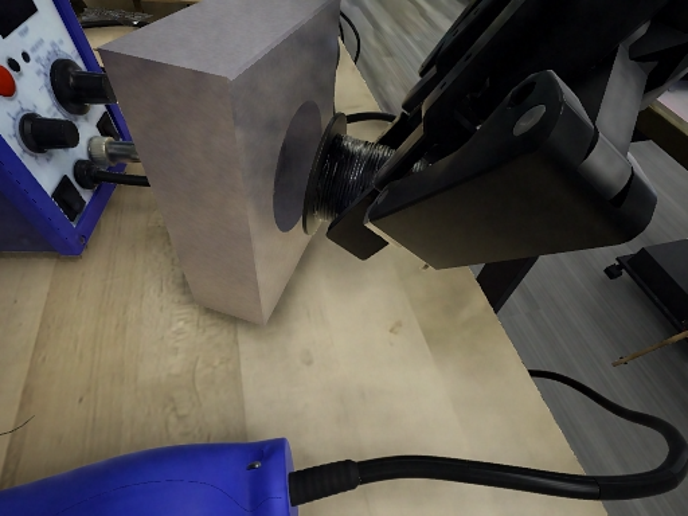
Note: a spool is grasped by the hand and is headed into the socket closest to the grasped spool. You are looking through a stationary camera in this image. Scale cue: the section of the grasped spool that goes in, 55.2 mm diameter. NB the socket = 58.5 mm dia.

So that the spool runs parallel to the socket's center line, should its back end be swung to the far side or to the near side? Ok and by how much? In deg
near side, 2 deg
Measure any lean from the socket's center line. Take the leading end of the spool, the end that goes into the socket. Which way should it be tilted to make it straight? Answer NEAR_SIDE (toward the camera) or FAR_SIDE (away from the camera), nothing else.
FAR_SIDE
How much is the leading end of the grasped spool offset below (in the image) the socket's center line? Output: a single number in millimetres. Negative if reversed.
0.2
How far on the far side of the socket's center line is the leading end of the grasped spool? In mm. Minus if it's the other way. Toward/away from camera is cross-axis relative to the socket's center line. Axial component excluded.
0.4
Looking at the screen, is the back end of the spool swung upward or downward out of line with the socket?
downward
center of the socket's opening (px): (300, 169)
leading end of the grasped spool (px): (323, 175)
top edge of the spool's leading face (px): (341, 112)
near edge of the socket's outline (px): (277, 163)
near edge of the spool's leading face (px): (309, 172)
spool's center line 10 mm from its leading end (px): (345, 182)
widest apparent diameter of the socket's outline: 135 px
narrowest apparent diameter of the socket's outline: 41 px
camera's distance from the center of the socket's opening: 16.9 cm
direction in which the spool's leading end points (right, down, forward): [-0.95, -0.30, 0.08]
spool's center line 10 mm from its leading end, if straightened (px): (345, 181)
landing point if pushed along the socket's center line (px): (300, 169)
